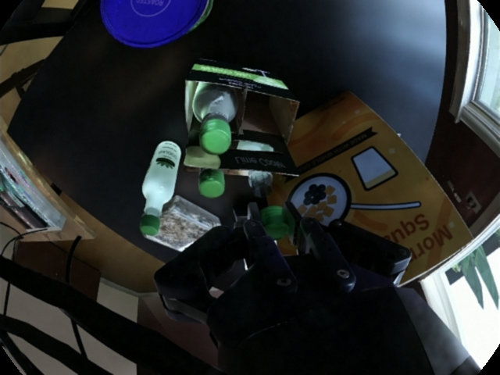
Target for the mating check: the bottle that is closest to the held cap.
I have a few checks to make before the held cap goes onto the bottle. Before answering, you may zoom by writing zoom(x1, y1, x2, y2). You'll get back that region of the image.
zoom(210, 140, 330, 260)
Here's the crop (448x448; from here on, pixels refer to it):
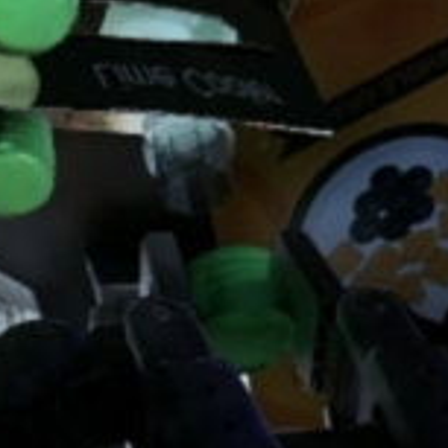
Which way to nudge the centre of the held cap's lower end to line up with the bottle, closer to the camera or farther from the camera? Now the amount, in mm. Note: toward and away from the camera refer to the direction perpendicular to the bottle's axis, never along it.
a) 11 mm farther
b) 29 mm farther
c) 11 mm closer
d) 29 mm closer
a
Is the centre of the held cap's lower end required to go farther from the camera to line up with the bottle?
yes
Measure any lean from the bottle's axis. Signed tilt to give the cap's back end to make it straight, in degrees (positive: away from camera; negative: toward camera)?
+5°
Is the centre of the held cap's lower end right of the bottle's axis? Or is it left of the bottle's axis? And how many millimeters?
3 mm right
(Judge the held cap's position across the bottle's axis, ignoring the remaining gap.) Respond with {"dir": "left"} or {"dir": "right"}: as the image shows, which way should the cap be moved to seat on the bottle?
{"dir": "left"}
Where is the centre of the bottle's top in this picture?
x=198, y=191
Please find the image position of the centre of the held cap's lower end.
x=229, y=282
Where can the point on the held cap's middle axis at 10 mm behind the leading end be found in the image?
x=236, y=317
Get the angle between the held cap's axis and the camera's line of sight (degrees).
51
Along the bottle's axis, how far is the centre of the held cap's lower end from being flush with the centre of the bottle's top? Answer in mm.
38 mm
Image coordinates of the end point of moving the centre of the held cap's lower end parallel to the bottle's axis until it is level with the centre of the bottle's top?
x=202, y=161
